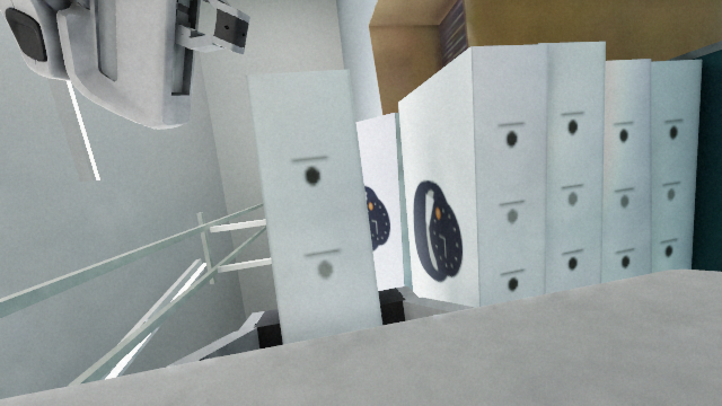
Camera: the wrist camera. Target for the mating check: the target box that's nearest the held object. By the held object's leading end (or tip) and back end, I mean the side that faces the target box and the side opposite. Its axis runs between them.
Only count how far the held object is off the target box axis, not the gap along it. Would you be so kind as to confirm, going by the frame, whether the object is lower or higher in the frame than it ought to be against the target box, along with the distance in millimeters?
Lower, 13.9 mm
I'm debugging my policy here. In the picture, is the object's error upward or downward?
Downward
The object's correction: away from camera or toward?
Away from the camera.
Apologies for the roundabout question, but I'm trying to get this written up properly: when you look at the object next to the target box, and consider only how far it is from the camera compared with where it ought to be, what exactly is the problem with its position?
It's too close to the camera
